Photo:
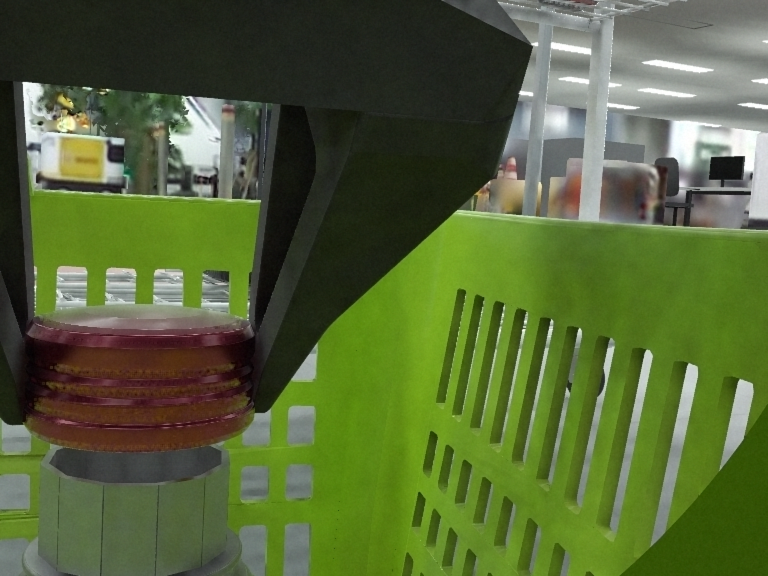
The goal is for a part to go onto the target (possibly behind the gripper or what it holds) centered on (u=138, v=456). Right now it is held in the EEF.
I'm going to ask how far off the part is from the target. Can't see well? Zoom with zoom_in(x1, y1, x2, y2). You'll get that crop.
zoom_in(0, 166, 410, 576)
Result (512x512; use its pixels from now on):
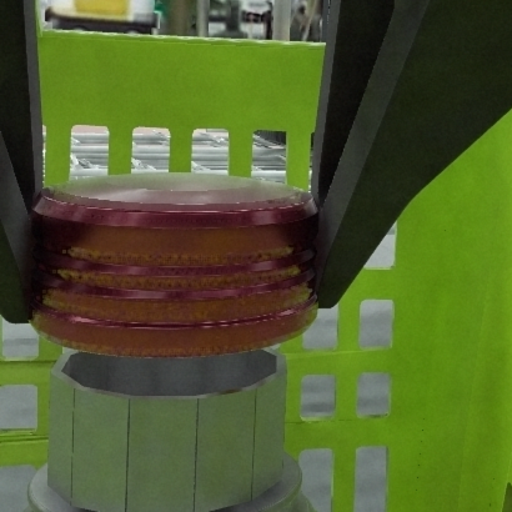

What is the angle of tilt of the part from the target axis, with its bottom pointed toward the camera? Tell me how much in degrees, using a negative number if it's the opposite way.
0

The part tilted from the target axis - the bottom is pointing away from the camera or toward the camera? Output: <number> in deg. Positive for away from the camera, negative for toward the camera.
0

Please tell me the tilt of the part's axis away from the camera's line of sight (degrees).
75

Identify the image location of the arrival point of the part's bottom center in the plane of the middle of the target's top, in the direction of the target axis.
[174, 372]

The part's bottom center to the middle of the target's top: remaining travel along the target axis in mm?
7.1 mm

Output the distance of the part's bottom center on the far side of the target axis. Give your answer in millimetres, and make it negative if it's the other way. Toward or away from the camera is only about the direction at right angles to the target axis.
-4.6

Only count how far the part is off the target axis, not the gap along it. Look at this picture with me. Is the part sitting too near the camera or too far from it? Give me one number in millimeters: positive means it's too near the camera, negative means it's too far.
+4.6 mm

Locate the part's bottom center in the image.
[176, 322]

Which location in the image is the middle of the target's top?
[172, 363]

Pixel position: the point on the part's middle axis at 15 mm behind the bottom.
[179, 217]

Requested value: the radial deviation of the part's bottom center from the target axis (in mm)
4.6
